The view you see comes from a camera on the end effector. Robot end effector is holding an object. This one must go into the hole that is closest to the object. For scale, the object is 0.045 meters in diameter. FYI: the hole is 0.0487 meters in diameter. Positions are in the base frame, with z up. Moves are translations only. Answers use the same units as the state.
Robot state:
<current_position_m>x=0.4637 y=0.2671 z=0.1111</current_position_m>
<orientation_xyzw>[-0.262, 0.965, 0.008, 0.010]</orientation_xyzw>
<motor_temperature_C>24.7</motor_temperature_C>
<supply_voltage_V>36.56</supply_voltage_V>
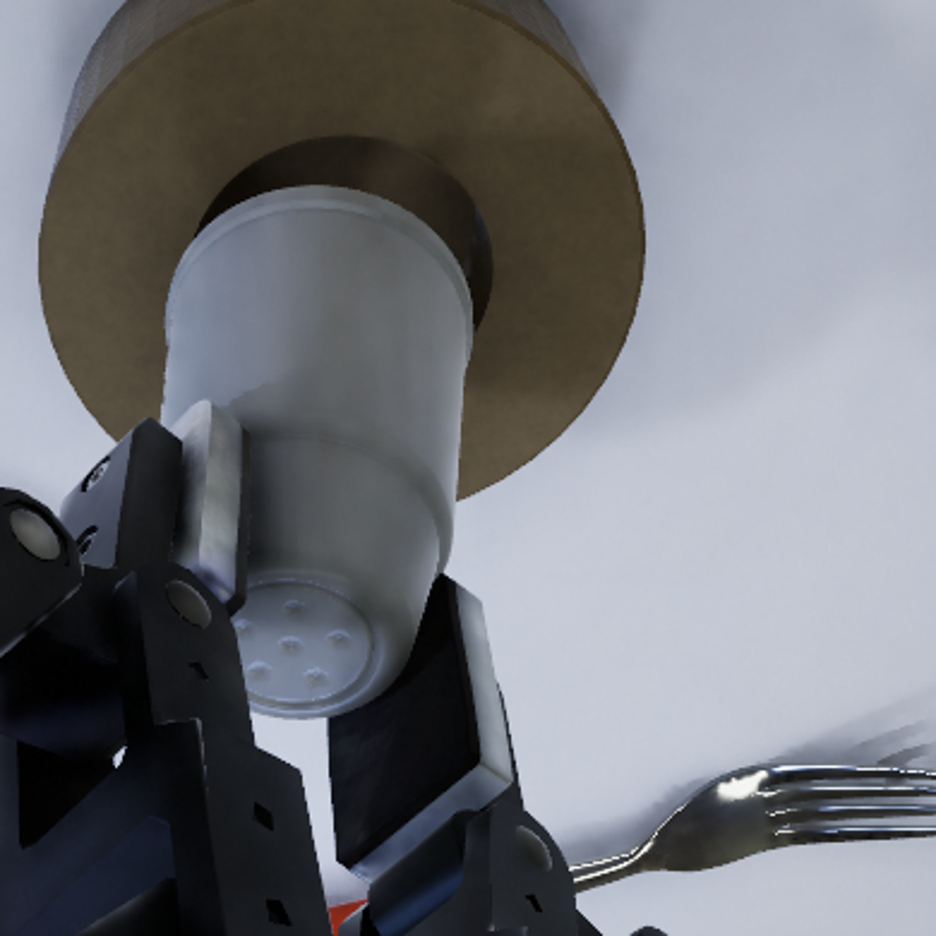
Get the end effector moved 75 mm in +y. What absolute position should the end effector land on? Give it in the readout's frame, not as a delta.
x=0.4637 y=0.3421 z=0.1111
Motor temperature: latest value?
24.7 C
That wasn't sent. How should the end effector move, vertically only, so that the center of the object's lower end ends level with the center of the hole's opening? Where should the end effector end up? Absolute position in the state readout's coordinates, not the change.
x=0.4637 y=0.2671 z=0.0913
